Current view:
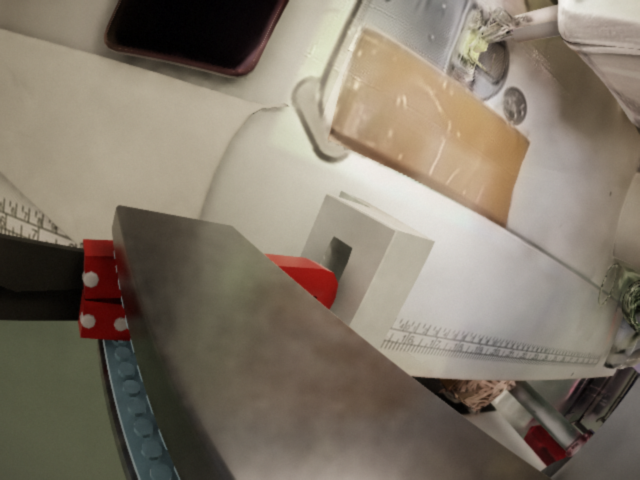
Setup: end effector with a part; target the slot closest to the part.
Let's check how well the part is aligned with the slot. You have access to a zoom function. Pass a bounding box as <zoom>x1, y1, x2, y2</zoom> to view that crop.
<zoom>230, 190, 410, 370</zoom>
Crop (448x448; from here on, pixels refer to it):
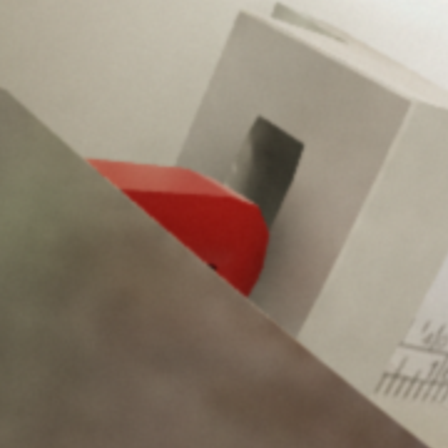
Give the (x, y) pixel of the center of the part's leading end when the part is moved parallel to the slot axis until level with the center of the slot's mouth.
(246, 258)
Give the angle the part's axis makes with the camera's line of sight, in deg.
41.1
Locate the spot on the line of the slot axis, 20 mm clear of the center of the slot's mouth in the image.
(120, 191)
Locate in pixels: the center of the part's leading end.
(238, 258)
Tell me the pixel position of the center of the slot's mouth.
(248, 201)
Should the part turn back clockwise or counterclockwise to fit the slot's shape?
clockwise
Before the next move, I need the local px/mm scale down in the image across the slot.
8.2
